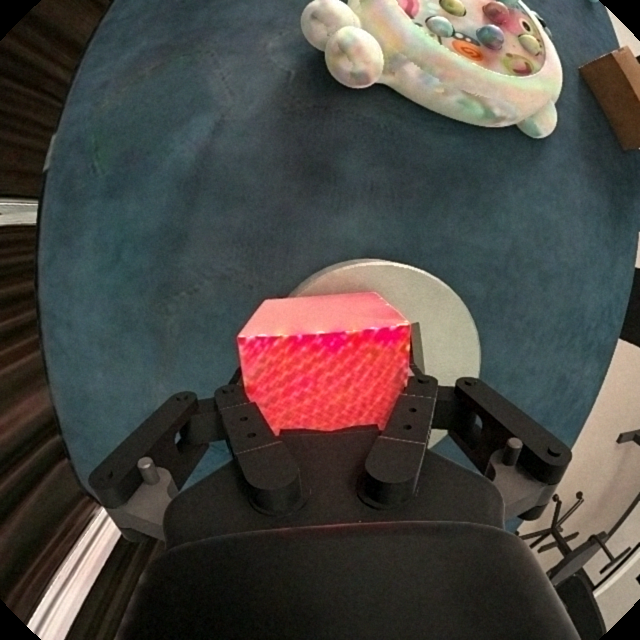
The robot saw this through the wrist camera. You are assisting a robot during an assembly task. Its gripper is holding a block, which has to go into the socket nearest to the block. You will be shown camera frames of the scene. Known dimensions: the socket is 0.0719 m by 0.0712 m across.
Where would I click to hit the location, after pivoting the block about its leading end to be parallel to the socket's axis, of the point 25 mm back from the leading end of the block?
[324, 364]
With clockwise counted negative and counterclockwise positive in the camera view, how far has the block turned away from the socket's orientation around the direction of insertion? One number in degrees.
-10°
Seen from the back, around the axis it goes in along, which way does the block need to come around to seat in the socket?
Counterclockwise
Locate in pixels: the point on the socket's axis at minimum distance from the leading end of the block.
[376, 384]
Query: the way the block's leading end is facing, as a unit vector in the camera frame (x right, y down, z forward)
[-0.01, -0.26, 0.97]
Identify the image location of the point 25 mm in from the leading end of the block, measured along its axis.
[324, 365]
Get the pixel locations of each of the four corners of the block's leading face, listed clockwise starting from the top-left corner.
[263, 299], [375, 292], [376, 392], [276, 399]
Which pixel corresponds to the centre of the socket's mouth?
[376, 383]
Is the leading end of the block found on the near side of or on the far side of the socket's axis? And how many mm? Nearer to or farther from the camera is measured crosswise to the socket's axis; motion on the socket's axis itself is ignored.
35 mm to the near side
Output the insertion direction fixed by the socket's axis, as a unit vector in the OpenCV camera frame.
[-0.01, -0.25, 0.97]
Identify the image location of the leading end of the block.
[323, 349]
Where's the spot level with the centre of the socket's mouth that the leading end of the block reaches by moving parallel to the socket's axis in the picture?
[323, 348]
